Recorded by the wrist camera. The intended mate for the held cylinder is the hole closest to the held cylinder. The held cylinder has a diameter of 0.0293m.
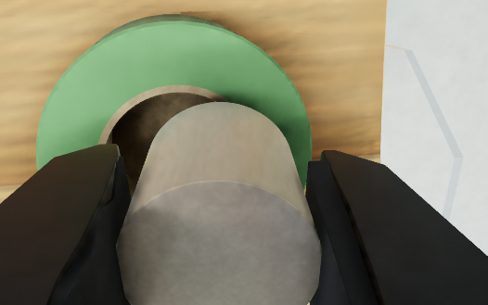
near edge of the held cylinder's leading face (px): (205, 102)
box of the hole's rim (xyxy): [103, 92, 252, 230]
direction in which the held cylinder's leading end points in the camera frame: [0.01, -0.47, 0.88]
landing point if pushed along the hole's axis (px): (216, 162)
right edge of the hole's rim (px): (251, 150)
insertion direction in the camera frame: [-0.12, -0.39, 0.91]
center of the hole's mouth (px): (179, 166)
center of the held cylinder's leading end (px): (219, 171)
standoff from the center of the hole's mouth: 5 mm
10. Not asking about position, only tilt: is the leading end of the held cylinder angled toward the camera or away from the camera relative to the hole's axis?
toward
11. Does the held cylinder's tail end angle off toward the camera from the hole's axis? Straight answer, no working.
no
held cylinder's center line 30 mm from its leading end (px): (218, 270)
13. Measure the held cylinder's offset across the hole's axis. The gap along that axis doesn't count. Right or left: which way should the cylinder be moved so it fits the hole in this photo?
left
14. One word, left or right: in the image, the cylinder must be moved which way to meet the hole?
left
